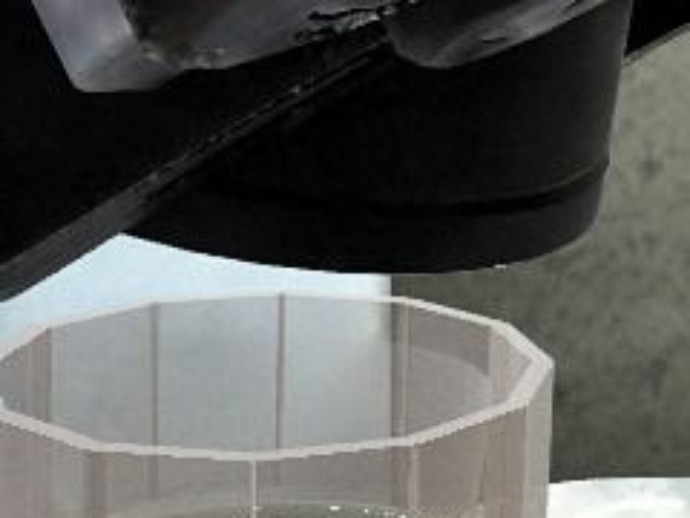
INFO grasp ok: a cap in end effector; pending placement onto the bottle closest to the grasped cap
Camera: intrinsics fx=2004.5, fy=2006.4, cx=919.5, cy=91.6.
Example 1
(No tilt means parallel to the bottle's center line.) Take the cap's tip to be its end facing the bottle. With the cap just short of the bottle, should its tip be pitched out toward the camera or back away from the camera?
Out toward the camera
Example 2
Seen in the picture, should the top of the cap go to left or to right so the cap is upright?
left
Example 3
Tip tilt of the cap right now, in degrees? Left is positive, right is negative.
+9°
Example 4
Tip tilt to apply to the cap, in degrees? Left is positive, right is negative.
-9°
